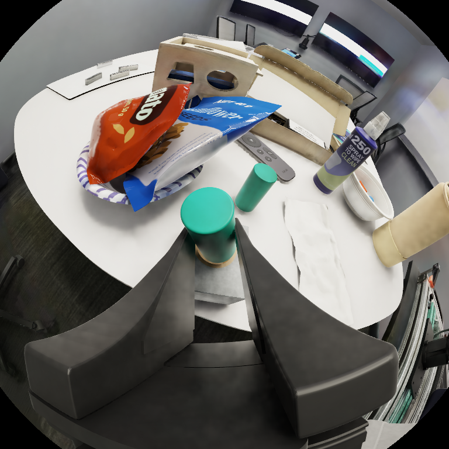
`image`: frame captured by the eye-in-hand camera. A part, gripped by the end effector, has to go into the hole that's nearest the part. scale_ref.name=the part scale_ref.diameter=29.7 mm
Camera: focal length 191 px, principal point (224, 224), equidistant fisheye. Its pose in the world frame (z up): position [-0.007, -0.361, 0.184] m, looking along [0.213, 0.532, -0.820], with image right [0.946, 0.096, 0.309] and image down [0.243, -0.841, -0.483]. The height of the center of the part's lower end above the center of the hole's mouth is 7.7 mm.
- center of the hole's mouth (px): (215, 246)
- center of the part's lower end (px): (218, 245)
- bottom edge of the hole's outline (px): (215, 264)
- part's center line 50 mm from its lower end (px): (208, 217)
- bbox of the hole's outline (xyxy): [196, 229, 233, 264]
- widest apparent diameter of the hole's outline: 38 px
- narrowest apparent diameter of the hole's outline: 34 px
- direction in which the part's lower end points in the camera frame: [0.08, 0.43, 0.90]
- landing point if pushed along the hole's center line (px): (215, 249)
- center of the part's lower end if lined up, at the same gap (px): (218, 242)
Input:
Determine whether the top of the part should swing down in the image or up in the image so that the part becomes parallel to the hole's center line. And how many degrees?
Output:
up, 5°
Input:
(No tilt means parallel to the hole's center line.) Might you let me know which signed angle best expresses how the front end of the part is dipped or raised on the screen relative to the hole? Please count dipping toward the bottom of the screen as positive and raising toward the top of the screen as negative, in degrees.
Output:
-5°
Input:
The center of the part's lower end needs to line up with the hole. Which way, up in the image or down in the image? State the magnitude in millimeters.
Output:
up, 2.8 mm
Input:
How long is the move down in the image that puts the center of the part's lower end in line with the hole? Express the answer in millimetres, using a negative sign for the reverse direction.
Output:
-2.8
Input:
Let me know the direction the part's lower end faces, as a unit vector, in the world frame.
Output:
[0.37, 0.12, -0.92]
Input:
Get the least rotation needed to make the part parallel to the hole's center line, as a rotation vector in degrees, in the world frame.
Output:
[-7, 22, 0]
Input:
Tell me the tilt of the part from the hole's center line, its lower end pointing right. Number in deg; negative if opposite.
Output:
22
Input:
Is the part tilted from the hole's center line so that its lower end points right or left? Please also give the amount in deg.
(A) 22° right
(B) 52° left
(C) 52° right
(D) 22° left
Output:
A
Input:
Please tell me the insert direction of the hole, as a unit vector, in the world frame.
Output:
[0.00, 0.00, -1.00]
